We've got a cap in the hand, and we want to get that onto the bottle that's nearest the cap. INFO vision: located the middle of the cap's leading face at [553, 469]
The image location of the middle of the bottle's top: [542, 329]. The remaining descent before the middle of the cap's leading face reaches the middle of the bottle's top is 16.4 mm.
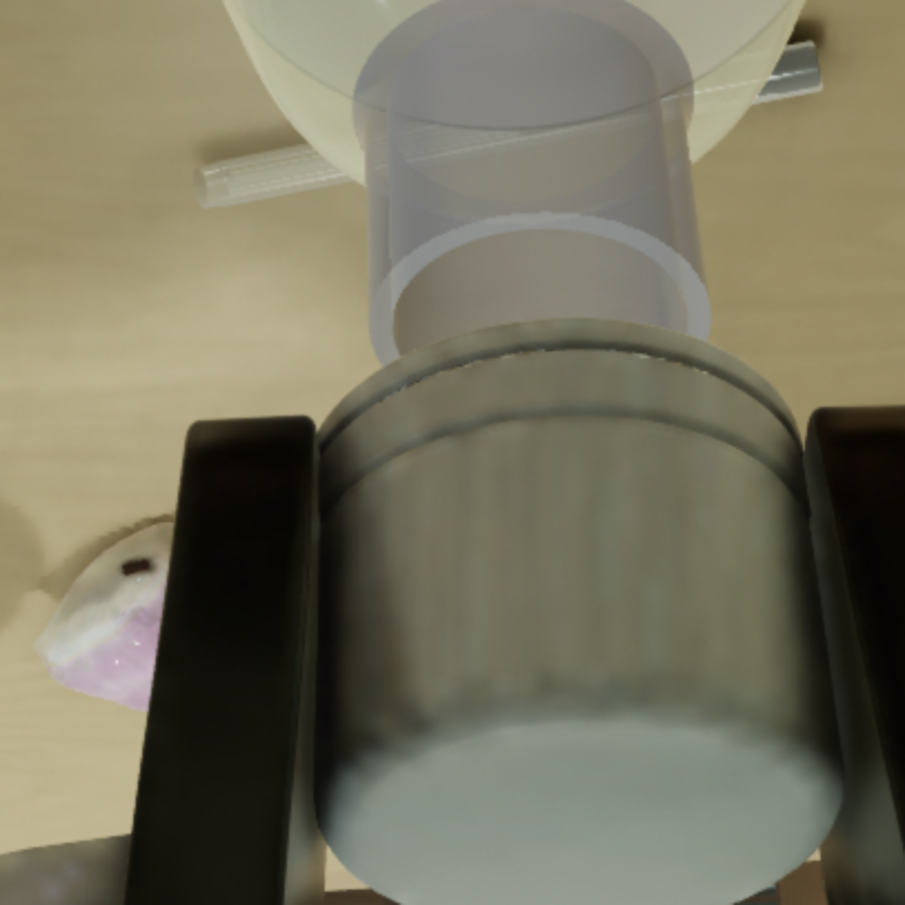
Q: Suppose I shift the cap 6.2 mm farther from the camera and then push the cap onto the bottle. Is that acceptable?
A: Yes. It's already straight, so go ahead.
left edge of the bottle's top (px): [368, 339]
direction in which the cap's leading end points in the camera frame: [-0.04, -0.72, 0.70]
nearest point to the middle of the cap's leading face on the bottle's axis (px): [552, 523]
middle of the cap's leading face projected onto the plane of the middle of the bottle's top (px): [541, 273]
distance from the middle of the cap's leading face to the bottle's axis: 6.2 mm
